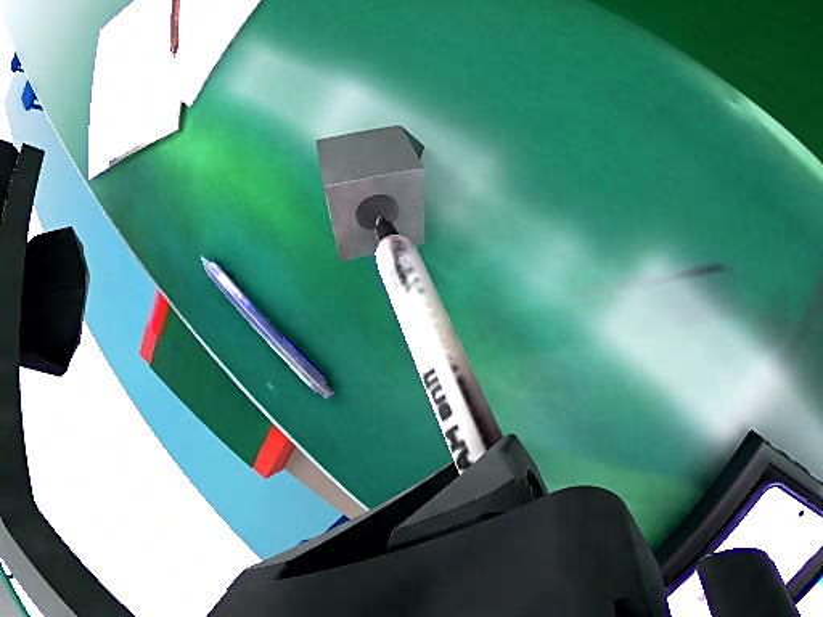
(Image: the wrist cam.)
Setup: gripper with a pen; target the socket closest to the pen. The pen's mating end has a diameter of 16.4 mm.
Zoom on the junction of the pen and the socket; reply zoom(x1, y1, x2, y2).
zoom(280, 160, 480, 360)
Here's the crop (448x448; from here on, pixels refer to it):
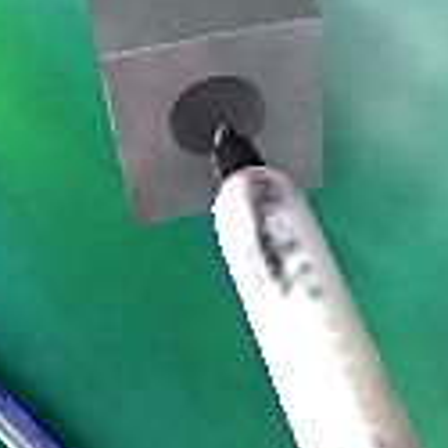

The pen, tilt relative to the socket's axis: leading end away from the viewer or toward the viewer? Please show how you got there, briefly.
Leading end at (223, 128)
50 mm back along its center line: (315, 343)
If it were straight, that would be at (291, 332)
The difference has a component of 19.6 px away from the viewer
At about 3.87 px/mm, that's 19.6 / 3.87 = 5.1 mm
Its rear end leans asin(5.1 / 50) = 6° that way, so its leading end points toward the viewer
=> toward

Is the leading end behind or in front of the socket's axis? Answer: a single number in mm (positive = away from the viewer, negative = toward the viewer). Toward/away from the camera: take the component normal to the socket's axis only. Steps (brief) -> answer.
Leading end at (223, 128), socket at (218, 117)
Gap along the axis ≈ 6.6 mm
Pushed straight in, it lands at (216, 107)
Its miss has a component of 10.3 px toward the viewer
Scale that way ≈ 4.01 px/mm
Offset = 10.3 / 4.01 = 2.6 mm
=> -2.6

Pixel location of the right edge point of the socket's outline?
(266, 101)

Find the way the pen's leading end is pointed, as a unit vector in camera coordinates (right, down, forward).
[-0.33, -0.79, 0.51]

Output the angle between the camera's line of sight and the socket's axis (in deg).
39 degrees

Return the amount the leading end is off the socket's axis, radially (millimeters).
2.6 mm
